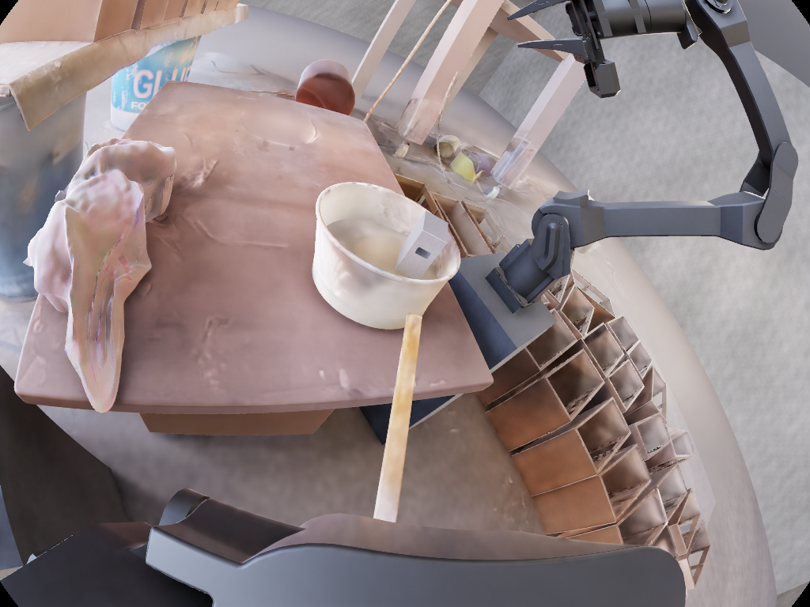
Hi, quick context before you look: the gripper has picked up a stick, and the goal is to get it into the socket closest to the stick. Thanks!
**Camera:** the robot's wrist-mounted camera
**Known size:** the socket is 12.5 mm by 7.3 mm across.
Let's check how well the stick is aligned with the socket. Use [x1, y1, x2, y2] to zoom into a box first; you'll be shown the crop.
[350, 220, 510, 380]
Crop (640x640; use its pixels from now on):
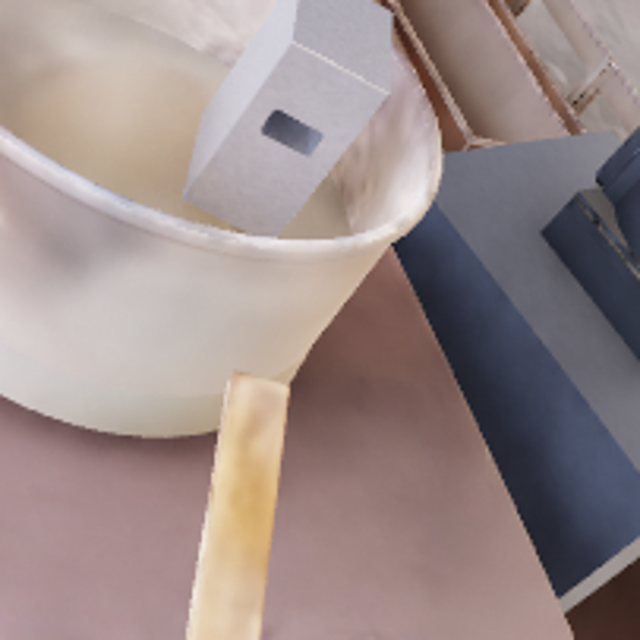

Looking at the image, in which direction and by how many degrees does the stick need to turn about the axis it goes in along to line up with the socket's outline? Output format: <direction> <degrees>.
clockwise 12

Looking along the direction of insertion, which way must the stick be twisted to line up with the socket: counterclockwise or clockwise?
clockwise

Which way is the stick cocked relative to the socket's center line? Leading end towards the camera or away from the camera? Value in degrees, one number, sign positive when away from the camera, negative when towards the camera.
1

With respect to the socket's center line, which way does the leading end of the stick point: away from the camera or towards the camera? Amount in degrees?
away, 1 deg

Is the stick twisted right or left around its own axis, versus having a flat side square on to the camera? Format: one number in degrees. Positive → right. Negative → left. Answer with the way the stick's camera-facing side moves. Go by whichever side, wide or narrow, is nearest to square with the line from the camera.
12

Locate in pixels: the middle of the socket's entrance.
[291, 133]

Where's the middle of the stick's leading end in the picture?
[258, 385]

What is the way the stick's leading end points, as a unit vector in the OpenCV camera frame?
[0.12, -0.67, 0.73]

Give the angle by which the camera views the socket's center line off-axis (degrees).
35 deg

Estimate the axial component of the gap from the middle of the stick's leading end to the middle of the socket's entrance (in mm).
75 mm

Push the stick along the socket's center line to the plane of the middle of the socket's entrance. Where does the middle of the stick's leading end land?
[293, 133]

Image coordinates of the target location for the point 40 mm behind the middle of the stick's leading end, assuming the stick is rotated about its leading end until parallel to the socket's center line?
[231, 575]

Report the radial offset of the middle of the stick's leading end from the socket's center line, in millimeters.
0 mm
